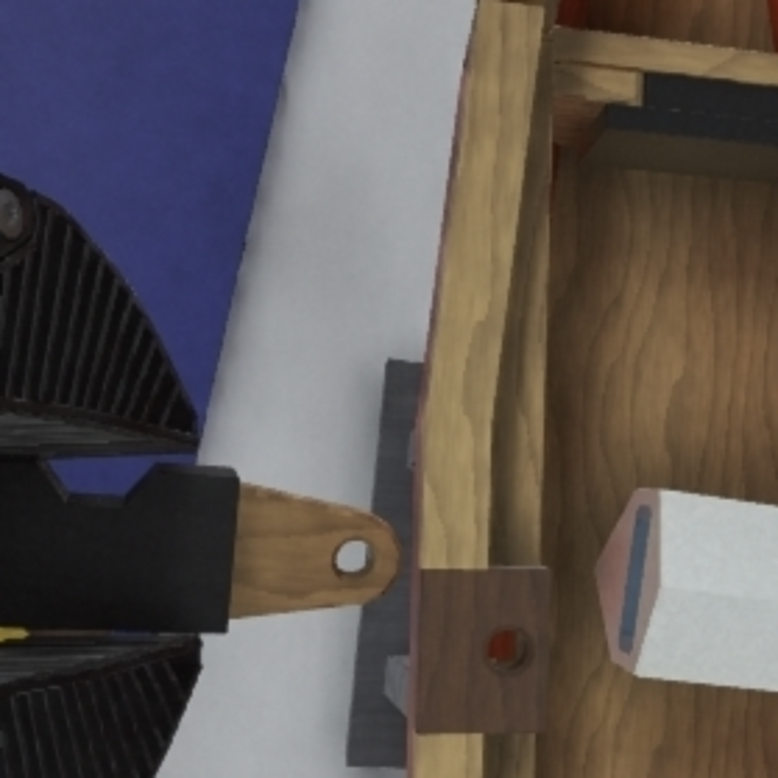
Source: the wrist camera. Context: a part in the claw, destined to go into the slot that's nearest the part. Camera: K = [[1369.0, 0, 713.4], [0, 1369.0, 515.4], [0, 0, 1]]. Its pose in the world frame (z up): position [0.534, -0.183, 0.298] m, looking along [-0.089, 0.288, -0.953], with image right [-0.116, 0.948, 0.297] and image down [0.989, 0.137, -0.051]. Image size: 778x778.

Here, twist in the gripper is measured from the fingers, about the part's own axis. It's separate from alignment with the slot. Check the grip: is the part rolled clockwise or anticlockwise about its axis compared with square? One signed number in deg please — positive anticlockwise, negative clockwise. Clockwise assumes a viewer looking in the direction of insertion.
-12.1
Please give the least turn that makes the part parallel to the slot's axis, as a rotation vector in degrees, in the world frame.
[7, 0, -5]
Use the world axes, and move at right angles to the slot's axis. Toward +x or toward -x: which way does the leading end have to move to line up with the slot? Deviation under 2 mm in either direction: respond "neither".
neither
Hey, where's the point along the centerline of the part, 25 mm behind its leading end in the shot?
(221, 549)
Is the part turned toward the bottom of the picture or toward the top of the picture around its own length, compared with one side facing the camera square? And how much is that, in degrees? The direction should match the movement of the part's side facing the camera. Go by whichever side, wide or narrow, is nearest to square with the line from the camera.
11.7° down
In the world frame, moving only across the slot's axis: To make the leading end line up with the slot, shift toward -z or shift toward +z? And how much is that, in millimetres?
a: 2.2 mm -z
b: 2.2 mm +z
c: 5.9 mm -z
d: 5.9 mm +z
d
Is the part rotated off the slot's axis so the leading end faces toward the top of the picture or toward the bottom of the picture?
up
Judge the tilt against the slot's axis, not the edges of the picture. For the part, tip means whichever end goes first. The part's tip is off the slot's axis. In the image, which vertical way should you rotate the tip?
Down
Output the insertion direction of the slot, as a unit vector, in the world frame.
[0.00, 1.00, 0.00]
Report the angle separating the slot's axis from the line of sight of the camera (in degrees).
76.2
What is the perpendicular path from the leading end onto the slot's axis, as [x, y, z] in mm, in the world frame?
[-1.3, 0.0, 5.9]
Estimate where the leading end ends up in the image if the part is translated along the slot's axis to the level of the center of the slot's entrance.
(624, 587)
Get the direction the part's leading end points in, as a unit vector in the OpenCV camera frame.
[0.91, 0.06, 0.40]
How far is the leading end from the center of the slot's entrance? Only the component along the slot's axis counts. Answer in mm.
34.8 mm
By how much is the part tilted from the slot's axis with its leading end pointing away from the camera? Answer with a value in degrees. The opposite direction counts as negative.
+6.9
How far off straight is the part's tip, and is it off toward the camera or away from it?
6.9°, away from the camera
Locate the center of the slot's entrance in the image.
(634, 578)
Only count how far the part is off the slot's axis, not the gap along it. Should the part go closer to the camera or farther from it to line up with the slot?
Closer
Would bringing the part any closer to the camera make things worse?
No
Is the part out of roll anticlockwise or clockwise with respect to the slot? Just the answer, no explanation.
clockwise
